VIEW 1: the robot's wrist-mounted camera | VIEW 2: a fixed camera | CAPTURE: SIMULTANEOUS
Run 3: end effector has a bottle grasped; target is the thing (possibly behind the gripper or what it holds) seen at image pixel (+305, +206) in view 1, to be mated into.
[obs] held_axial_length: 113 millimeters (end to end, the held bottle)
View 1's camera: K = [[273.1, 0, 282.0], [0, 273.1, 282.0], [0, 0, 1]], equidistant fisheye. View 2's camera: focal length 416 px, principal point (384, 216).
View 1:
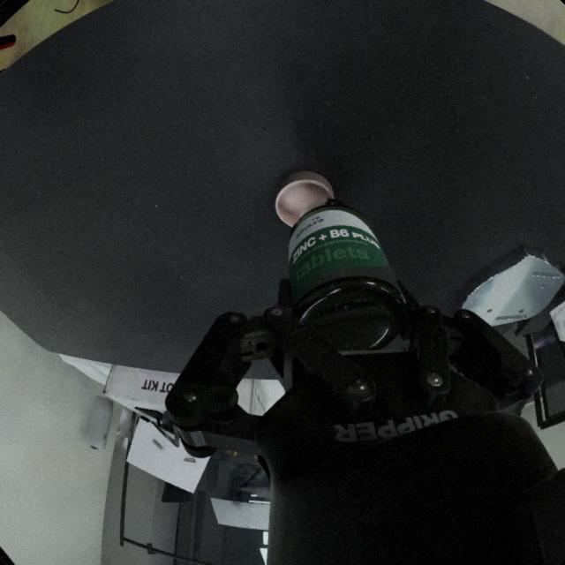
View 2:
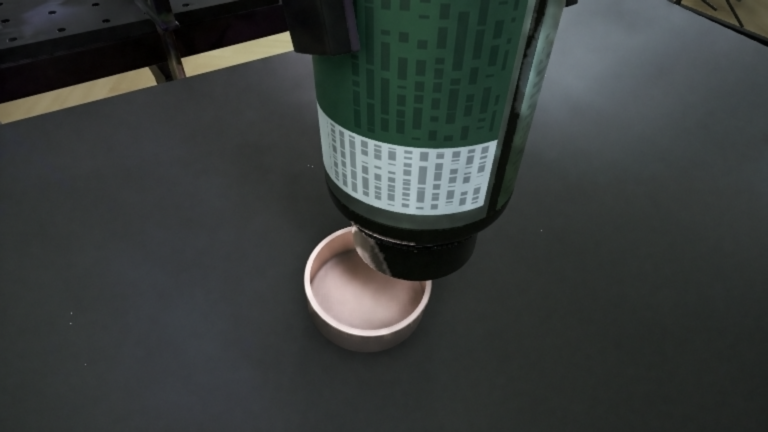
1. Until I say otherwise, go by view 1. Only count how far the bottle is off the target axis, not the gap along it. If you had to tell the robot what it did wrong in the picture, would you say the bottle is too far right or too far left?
I'd say it's too far right.
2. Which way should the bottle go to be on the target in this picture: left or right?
left
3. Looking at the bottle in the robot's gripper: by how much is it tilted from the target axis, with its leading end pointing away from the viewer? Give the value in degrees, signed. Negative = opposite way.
9
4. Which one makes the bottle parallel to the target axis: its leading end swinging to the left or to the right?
right
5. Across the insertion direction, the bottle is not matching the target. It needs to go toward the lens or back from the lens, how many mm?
Toward the lens, 5.8 mm.
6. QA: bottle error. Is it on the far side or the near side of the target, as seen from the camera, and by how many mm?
Far side, 5.8 mm
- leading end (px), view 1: (326, 224)
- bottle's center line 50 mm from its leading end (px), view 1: (335, 259)
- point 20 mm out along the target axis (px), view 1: (306, 219)
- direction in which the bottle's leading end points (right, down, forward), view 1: [0.02, -0.65, 0.76]
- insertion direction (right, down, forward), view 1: [0.04, -0.76, 0.65]
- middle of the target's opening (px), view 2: (368, 275)
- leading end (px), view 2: (413, 233)
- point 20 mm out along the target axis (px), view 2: (371, 247)
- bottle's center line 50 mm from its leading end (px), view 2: (422, 119)
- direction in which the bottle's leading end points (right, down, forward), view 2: [-0.01, 0.74, 0.67]
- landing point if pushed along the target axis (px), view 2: (407, 263)
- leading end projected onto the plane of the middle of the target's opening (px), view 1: (324, 209)
